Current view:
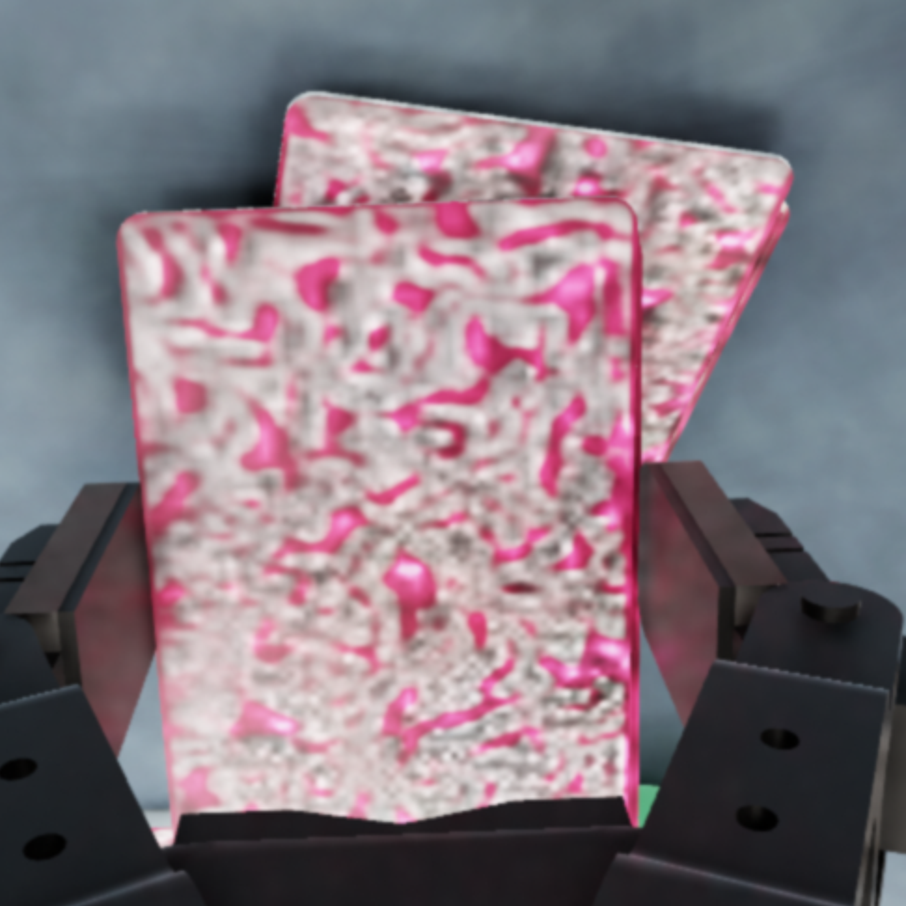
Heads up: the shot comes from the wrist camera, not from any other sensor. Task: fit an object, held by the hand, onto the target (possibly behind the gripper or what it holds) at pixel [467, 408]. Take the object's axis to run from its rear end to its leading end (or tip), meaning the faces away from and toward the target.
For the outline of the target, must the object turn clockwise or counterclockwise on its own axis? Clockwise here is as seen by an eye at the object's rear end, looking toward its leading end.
Clockwise
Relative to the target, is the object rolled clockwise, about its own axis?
No
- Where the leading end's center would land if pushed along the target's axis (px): (398, 449)
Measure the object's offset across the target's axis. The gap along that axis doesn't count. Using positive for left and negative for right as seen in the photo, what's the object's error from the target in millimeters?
+10 mm
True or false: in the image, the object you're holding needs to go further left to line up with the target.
False
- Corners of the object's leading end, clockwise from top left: (131, 246), (641, 223), (636, 866), (197, 887)
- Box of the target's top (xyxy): [214, 86, 810, 622]
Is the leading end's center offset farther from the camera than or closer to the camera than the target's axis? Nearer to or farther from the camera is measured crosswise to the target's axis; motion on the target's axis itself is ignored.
Farther
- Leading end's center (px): (403, 579)
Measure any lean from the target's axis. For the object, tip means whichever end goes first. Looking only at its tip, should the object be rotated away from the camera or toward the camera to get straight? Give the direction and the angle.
Toward the camera, 27°
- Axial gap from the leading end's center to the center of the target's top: 22 mm
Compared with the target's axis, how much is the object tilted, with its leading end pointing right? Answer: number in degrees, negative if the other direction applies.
-1
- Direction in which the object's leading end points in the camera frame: [-0.02, -0.27, 0.96]
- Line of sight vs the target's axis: 46 degrees
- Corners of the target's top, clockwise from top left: (288, 86), (810, 162), (586, 622), (214, 590)
